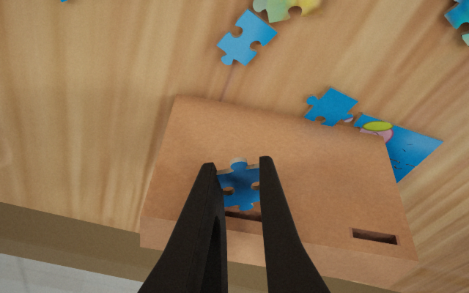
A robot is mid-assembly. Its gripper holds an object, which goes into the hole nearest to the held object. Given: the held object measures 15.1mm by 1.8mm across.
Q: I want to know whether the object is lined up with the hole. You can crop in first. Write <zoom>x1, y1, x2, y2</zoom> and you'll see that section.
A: <zoom>190, 120, 310, 240</zoom>
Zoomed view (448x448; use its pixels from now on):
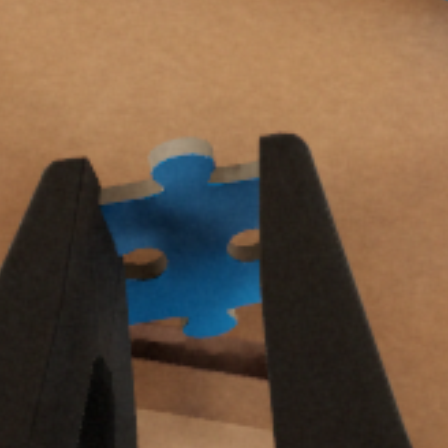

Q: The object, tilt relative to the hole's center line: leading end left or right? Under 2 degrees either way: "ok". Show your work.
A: Leading end at [210, 328]
30 mm back along its center line: [179, 146]
If it were straight, that would be at [287, 123]
The difference has a component of 91.7 px left
At about 12.66 px/mm, that's 91.7 / 12.66 = 7.2 mm
Its back end leans asin(7.2 / 30) = 14° that way, so its leading end points right
Final answer: Right

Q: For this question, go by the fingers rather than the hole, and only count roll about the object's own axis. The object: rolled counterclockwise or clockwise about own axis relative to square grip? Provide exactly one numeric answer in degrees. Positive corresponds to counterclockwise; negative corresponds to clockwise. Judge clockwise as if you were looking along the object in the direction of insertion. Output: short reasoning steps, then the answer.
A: Across its leading end, its midline runs from [184, 333] to [235, 324]
Square in the fingers, that would run from [184, 330] to [235, 327]
So it's rolled about 7° counterclockwise
Final answer: +7

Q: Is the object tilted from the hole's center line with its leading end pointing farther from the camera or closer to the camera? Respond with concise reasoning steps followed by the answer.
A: Leading end at [210, 328]
30 mm back along its center line: [179, 146]
If it were straight, that would be at [287, 123]
The difference has a component of 48.4 px closer to the camera
At about 9.23 px/mm, that's 48.4 / 9.23 = 5.2 mm
Its back end leans asin(5.2 / 30) = 10° that way, so its leading end points farther from the camera
Final answer: Farther

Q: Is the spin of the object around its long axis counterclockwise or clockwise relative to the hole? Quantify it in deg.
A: 12 degrees counterclockwise

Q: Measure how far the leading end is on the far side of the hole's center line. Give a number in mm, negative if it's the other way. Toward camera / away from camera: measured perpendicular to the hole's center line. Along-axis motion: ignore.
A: +0.1
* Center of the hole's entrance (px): [198, 350]
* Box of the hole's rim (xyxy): [108, 318, 285, 383]
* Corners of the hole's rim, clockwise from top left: [112, 318], [285, 347], [284, 383], [108, 353]
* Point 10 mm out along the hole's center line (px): [219, 292]
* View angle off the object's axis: 28 degrees
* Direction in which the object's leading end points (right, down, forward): [0.10, 0.61, 0.79]
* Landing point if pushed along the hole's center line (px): [201, 350]
